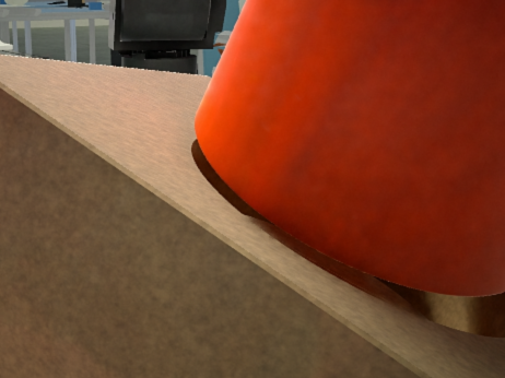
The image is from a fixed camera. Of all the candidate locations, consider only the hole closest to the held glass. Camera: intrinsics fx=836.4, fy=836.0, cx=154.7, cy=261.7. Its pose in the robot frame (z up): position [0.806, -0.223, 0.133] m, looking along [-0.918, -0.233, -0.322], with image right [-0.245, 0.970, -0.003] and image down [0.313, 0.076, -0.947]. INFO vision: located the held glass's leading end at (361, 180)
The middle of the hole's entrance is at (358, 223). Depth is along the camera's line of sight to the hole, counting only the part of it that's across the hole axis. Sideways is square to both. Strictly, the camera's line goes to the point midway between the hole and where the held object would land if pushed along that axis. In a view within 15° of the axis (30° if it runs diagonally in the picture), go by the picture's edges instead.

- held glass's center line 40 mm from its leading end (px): (449, 18)
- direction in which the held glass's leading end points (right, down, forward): [-0.32, 0.78, 0.55]
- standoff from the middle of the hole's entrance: 8.2 mm
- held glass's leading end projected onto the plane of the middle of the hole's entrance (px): (344, 210)
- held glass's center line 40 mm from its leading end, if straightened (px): (456, 17)
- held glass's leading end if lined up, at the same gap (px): (376, 193)
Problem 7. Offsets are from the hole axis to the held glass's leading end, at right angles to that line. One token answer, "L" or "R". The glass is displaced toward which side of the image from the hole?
L
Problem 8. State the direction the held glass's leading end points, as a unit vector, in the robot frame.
[-0.18, -0.37, -0.91]
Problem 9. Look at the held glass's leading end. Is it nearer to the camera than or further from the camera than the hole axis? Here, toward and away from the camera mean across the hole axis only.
further
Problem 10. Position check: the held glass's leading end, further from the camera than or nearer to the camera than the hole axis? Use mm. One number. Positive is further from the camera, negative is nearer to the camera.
4.0
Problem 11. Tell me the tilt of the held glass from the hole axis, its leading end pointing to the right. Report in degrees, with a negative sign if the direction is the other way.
1.4
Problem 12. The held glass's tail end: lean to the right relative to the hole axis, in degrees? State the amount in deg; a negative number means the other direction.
-1.4
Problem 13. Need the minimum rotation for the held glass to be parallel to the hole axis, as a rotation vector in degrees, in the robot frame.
[-3, -9, 4]
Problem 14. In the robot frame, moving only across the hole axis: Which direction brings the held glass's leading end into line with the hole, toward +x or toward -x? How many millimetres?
+x, 4.5 mm
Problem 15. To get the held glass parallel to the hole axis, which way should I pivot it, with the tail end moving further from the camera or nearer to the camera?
further
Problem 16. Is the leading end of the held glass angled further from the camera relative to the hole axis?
yes
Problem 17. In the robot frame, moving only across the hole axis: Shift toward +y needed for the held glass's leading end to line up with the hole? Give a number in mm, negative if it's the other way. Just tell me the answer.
3.6
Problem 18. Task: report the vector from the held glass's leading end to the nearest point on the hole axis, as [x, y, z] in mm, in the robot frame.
[4.5, 3.6, -1.7]
